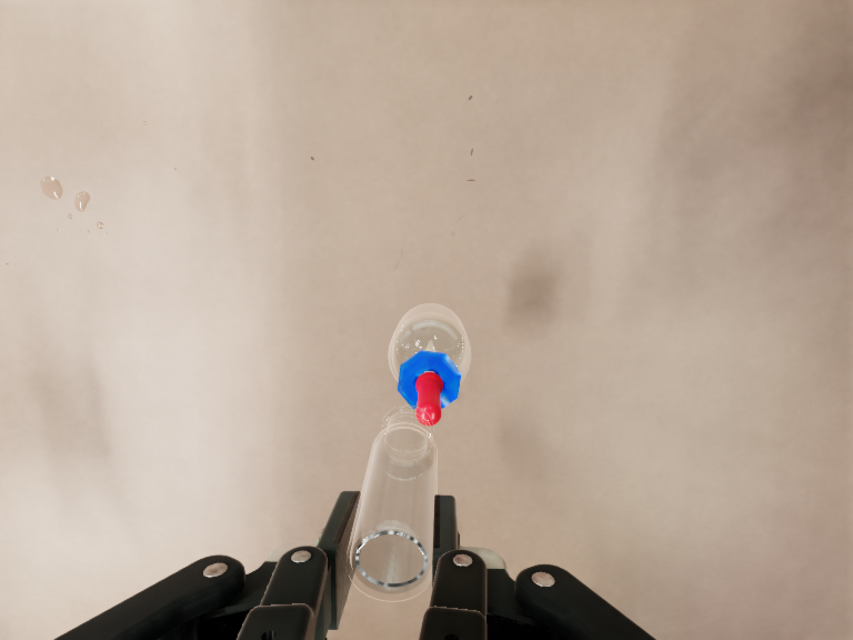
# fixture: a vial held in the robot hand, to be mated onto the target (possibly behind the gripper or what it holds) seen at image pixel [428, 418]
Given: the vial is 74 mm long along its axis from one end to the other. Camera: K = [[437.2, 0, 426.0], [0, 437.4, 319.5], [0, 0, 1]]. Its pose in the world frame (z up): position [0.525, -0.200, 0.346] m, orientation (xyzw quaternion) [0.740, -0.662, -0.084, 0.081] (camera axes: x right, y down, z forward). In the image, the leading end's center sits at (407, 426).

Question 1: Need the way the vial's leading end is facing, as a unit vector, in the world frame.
[0.10, 0.00, -1.00]
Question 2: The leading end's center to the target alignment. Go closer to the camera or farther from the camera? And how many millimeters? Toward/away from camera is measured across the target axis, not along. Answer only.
2.7 mm farther
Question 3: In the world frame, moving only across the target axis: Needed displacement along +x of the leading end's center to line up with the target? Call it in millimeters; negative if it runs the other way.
-2.4
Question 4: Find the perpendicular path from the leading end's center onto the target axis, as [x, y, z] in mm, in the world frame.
[-2.4, -9.4, 0.0]
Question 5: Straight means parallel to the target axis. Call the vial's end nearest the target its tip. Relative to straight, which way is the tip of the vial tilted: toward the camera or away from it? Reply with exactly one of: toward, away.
toward
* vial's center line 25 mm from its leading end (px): (403, 462)
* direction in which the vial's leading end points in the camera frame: [0.03, -0.32, 0.95]
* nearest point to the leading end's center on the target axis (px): (428, 434)
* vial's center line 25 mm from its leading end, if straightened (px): (403, 456)
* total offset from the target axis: 9.7 mm
